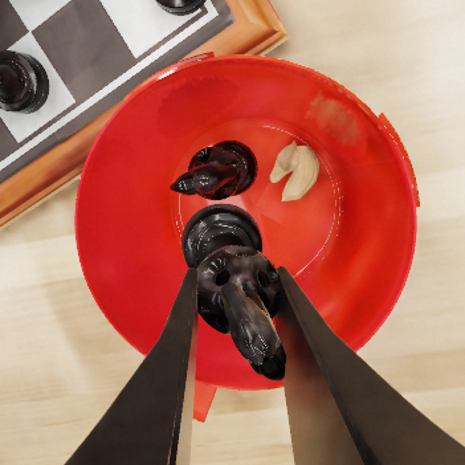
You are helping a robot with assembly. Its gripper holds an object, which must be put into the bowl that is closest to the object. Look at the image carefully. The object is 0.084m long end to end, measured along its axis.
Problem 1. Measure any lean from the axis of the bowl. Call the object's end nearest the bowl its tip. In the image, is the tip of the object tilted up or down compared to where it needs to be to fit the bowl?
up

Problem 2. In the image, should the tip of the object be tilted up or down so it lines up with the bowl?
down

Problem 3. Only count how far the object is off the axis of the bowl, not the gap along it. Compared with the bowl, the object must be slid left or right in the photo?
Right

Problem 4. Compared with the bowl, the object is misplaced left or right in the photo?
Left

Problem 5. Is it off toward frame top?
No

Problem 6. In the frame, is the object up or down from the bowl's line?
It's down from the line in the frame.

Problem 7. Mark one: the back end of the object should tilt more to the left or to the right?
left

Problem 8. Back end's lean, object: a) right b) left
a
